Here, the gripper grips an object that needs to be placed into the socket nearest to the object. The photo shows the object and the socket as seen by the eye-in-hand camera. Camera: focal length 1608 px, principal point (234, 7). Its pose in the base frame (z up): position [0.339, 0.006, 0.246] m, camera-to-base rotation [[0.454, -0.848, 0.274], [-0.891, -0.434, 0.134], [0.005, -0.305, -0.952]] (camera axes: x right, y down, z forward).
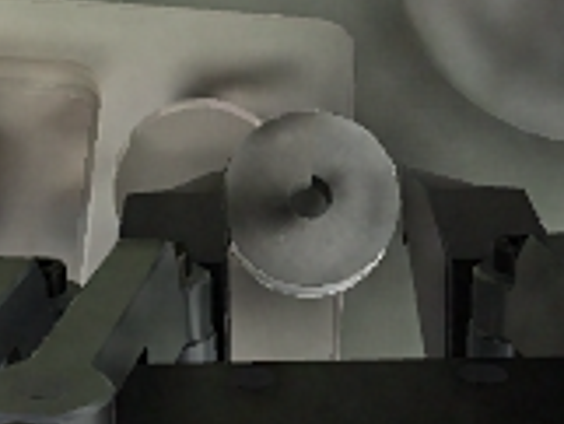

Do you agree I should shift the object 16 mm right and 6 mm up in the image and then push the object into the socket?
Not yet. That move goes the wrong way. Shift the object 16 mm left and 6 mm up in the image. Then push it straight in.
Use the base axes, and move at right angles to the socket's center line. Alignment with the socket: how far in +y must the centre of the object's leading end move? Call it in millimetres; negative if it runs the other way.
17
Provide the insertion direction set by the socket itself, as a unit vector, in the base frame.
[0.00, 0.00, -1.00]
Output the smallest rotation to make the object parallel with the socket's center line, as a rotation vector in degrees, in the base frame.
[0, 1, 0]
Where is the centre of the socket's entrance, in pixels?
(200, 184)
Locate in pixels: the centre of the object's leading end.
(307, 210)
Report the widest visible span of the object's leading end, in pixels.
173 px
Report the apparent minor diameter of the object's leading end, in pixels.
169 px
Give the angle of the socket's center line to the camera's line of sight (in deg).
11°
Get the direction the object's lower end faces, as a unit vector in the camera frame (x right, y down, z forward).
[0.00, 0.30, 0.95]
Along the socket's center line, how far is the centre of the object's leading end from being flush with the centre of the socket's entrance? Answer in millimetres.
Can't tell exactly when looking along the axis: roughly 0 to 25 mm. A look from the side would help.
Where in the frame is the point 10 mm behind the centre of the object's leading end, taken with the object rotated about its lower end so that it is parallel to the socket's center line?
(310, 197)
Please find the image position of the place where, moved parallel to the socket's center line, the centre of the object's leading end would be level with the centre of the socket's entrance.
(304, 219)
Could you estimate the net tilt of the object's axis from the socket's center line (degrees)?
1°
